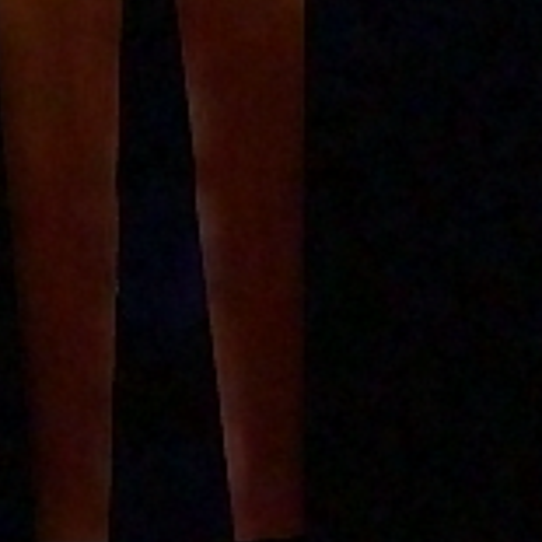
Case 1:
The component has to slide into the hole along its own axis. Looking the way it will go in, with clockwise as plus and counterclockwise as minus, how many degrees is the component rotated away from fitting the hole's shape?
-14°
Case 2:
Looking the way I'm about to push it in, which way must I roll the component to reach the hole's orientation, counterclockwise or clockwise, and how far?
Clockwise, 14°.
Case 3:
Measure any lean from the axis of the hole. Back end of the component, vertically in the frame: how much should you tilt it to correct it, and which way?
27°, down
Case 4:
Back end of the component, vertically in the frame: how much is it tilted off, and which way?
27°, up
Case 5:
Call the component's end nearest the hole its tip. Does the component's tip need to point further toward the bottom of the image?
No
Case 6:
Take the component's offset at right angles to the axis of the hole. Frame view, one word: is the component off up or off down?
up
